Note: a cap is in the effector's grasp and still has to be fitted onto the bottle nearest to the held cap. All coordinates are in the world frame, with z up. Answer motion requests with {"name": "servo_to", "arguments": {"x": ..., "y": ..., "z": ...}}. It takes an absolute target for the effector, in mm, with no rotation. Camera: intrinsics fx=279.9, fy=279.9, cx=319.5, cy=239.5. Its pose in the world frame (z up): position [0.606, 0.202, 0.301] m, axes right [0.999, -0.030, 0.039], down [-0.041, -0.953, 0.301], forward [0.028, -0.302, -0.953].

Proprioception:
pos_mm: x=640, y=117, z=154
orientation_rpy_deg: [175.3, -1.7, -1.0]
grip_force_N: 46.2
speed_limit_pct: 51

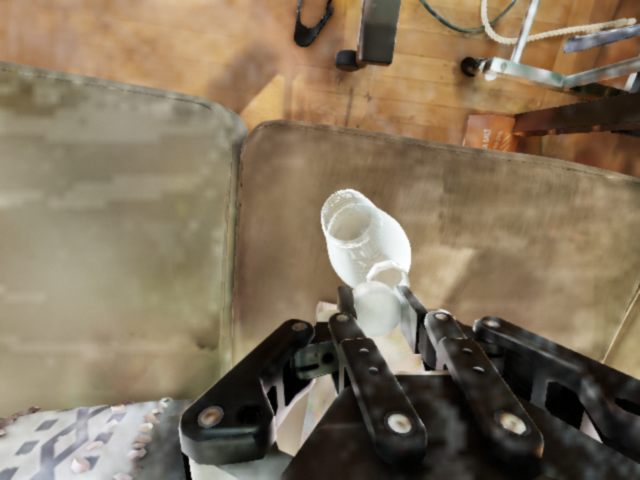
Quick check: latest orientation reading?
[175.3, -1.7, -1.0]

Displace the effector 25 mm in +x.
{"name": "servo_to", "arguments": {"x": 665, "y": 117, "z": 154}}

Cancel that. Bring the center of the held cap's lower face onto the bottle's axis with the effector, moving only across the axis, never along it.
{"name": "servo_to", "arguments": {"x": 652, "y": 127, "z": 154}}
